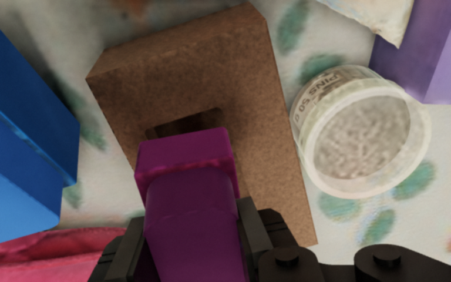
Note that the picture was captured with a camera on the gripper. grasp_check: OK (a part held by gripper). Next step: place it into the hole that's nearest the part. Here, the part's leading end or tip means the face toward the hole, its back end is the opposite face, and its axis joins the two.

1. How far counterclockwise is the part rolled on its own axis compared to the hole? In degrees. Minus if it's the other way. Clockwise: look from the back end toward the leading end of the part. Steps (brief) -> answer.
Across its leading end, its midline runs from [158, 209] to [237, 194]
Matched to the hole, that would run from [160, 213] to [236, 190]
So it's rolled about 8° clockwise
Answer: -8
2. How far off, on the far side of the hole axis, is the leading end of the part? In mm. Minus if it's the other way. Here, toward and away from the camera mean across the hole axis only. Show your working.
Leading end at [198, 201], hole at [206, 179]
Gap along the axis ≈ 17.6 mm
Pushed straight in, it lands at [196, 176]
Its miss has a component of 4.3 px toward the camera
Scale that way ≈ 1.87 px/mm
Offset = 4.3 / 1.87 = 2.3 mm
Answer: -2.3
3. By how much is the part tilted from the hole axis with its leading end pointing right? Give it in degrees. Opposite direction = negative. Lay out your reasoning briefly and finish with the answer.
Leading end at [198, 201]
30 mm back along its center line: [203, 261]
If it were straight, that would be at [201, 261]
The difference has a component of 1.8 px right
At about 3.1 px/mm, that's 1.8 / 3.1 = 0.6 mm
Its back end leans asin(0.6 / 30) = 1° that way, so its leading end points left
Answer: -1
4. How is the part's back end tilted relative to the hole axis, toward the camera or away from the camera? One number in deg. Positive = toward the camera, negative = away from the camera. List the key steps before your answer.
If it were straight, the part would be seen about 39° from end-on
It's seen about 40° from end-on
Its back end leans 40 - 39 = 1° away from the camera, so its leading end points toward the camera
Answer: -1
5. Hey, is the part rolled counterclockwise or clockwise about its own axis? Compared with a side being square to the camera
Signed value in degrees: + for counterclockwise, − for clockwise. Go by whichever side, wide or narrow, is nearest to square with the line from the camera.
+6
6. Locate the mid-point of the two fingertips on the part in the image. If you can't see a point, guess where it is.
[198, 244]
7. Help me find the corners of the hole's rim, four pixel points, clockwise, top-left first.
[143, 130], [220, 105], [258, 220], [195, 239]
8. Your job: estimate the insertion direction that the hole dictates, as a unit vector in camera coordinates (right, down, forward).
[-0.10, -0.49, 0.86]
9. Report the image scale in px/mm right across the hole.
2.3
